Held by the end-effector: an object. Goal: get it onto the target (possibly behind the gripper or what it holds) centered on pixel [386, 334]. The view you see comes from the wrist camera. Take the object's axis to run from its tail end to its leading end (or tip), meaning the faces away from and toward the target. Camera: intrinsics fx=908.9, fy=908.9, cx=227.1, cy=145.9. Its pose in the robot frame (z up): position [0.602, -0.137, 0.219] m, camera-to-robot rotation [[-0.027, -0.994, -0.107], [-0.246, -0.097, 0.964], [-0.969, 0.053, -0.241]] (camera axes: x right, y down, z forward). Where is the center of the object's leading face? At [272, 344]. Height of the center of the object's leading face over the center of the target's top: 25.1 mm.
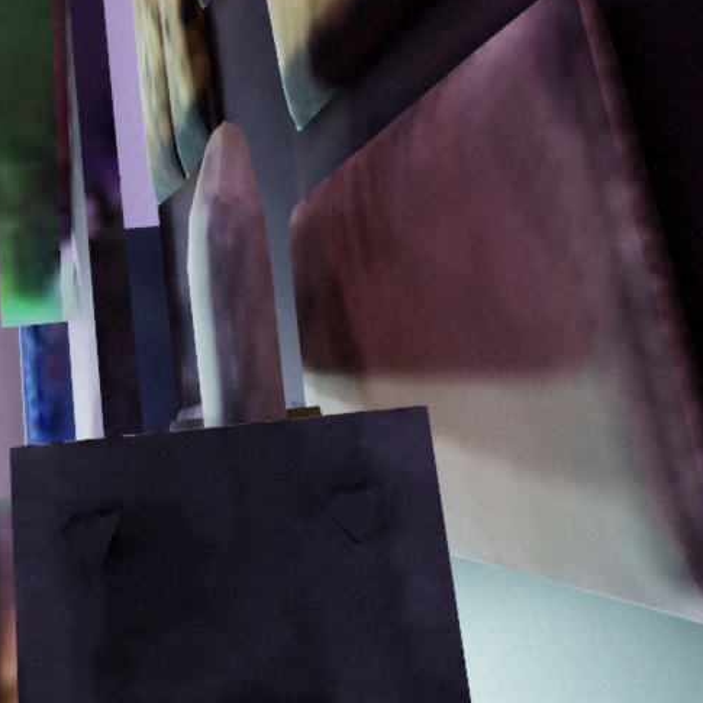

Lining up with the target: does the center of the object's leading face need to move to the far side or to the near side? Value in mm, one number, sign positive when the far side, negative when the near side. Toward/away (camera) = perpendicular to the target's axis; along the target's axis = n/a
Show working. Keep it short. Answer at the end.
Leading end at [272, 344], target at [386, 334]
Gap along the axis ≈ 25.1 mm
Pushed straight on, it lands at [372, 333]
Its miss has a component of 13.3 px to the far side
Scale that way ≈ 1.63 px/mm
Offset = 13.3 / 1.63 = 8.2 mm
So: -8.2

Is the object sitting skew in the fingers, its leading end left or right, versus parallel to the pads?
Right

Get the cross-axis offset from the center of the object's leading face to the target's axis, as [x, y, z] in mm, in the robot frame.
[2.1, -7.9, 0.0]

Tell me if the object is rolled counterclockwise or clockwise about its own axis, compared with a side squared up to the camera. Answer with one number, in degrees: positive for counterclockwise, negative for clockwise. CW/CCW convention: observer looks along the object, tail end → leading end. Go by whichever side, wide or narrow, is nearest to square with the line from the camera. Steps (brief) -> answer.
Across its leading end, its midline runs from [252, 148] to [292, 532]
Square to the camera, that would run from [252, 151] to [295, 555]
So it's rolled about 18° clockwise
So: -18

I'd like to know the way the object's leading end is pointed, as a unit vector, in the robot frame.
[0.08, -0.24, -0.97]

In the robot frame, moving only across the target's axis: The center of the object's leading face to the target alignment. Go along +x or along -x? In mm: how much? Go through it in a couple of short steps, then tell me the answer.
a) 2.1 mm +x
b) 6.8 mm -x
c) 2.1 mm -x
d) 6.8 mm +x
Move toward the bottom of the picture ≈ 0.6 mm, along [-0.94, -0.33, 0.00]
Move to the far side ≈ -8.2 mm, along [-0.33, 0.94, 0.00]
x: 0.6 × -0.94 + -8.2 × -0.33 = 2.1 mm
So: a

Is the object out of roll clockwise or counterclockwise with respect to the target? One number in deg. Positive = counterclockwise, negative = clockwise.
-21

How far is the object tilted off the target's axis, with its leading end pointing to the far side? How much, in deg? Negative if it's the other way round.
-15

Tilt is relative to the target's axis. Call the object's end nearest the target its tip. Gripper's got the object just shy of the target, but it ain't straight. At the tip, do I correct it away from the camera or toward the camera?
Away

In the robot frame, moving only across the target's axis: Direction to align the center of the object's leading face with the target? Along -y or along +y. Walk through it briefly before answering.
Move toward the bottom of the picture ≈ 0.6 mm, along [-0.94, -0.33, 0.00]
Move to the far side ≈ -8.2 mm, along [-0.33, 0.94, 0.00]
y: 0.6 × -0.33 + -8.2 × 0.94 = -7.9 mm
So: -y

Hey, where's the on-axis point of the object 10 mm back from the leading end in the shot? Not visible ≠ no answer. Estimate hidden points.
[230, 348]

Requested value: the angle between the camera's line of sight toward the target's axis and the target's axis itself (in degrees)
67

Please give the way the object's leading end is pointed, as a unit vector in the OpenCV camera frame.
[0.99, -0.10, -0.01]

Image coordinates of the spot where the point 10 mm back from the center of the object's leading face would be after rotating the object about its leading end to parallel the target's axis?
[231, 348]

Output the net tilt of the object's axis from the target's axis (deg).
15
